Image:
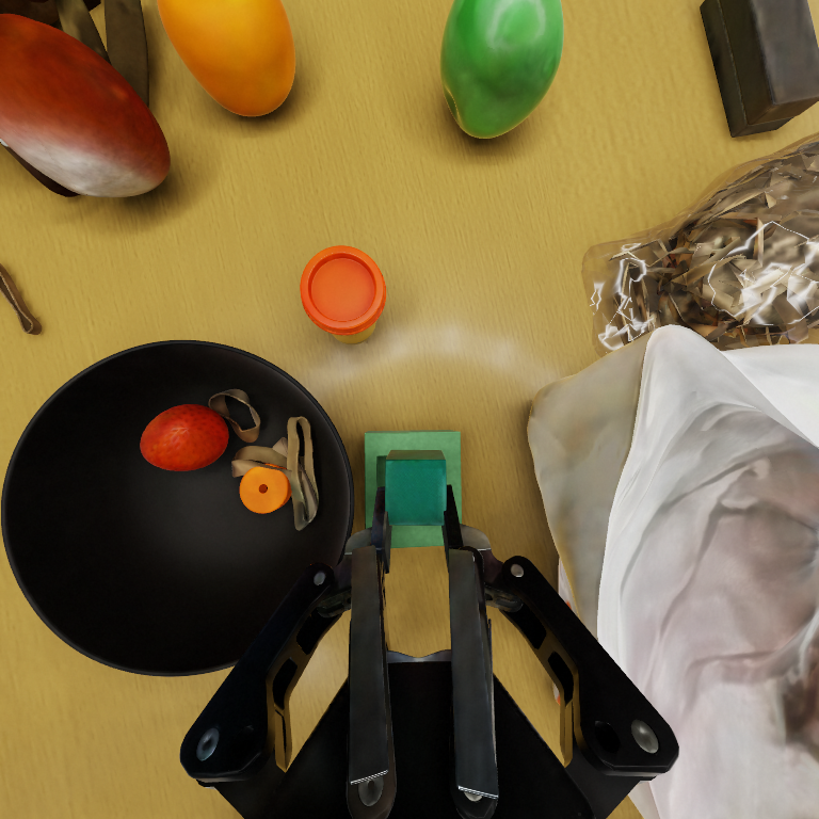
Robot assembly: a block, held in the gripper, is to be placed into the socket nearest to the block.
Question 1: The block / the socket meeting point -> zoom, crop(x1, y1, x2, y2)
crop(360, 400, 490, 530)
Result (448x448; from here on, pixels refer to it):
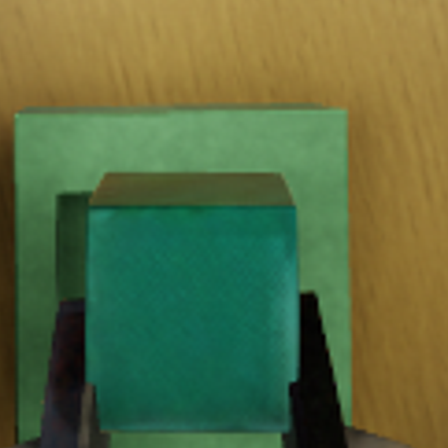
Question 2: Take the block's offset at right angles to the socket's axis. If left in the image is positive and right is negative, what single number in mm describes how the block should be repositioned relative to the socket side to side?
+8 mm
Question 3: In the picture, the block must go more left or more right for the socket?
More left
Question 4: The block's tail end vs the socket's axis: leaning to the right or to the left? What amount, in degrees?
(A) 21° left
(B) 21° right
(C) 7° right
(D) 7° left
D
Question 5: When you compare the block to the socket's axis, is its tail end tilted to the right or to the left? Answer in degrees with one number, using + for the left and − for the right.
7
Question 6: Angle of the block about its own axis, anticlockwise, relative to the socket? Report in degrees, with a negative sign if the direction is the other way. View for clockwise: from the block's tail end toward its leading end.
0
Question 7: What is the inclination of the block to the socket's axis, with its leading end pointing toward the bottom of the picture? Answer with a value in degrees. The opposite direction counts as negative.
-6
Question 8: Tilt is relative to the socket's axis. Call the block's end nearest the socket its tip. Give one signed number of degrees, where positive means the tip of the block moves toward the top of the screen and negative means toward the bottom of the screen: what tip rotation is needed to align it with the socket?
-6
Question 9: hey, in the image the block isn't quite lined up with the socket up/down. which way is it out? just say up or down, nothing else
up
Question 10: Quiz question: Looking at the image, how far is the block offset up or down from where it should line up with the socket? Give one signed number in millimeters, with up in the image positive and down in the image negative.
+8 mm
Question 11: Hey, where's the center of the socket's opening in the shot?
(141, 284)
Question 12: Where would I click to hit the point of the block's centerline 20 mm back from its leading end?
(189, 312)
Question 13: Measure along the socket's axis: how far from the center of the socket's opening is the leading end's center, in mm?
Can't tell exactly from nearly end-on: probably 9 to 29 mm. A side view would settle it.
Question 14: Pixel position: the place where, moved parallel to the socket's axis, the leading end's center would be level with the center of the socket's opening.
(180, 243)
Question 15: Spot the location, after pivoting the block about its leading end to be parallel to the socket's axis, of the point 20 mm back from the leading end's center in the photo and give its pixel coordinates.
(207, 299)
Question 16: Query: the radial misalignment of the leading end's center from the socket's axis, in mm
11 mm
